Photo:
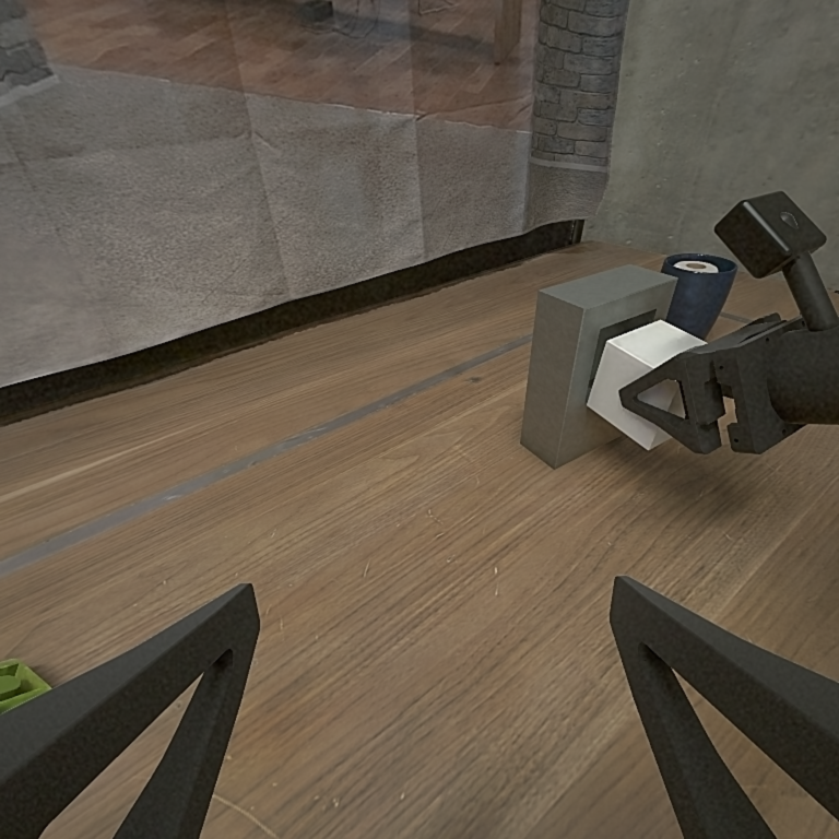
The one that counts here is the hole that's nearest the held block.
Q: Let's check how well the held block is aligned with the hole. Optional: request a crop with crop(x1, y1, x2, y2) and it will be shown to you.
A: crop(520, 250, 710, 440)
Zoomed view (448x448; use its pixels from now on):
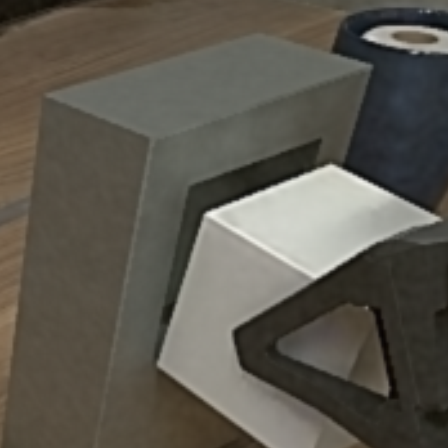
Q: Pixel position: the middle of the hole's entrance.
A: (235,252)
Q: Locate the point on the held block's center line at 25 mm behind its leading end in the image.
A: (299,302)
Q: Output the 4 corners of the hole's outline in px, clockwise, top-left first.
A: (188,185), (322,137), (274,308), (151,363)
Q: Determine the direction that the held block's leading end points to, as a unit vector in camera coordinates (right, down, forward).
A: [-0.51, -0.57, 0.65]
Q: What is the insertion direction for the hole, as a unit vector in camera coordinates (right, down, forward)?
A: [-0.52, -0.48, 0.70]
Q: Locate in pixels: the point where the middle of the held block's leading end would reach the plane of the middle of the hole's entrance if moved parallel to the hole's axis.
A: (229,261)
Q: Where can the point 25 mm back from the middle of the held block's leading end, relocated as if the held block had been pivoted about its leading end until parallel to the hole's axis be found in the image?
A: (302,295)
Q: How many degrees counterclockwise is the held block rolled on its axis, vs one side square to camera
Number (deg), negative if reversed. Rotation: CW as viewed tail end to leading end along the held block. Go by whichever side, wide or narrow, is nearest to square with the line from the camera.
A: 35
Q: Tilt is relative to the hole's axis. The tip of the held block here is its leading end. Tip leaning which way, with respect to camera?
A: Toward the camera.
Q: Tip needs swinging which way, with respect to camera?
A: Away from the camera.
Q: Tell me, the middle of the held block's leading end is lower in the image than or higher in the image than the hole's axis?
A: lower
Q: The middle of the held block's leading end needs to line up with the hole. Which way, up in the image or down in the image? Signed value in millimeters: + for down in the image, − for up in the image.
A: -4
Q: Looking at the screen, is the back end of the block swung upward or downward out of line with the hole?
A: downward
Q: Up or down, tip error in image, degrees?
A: Up 6°
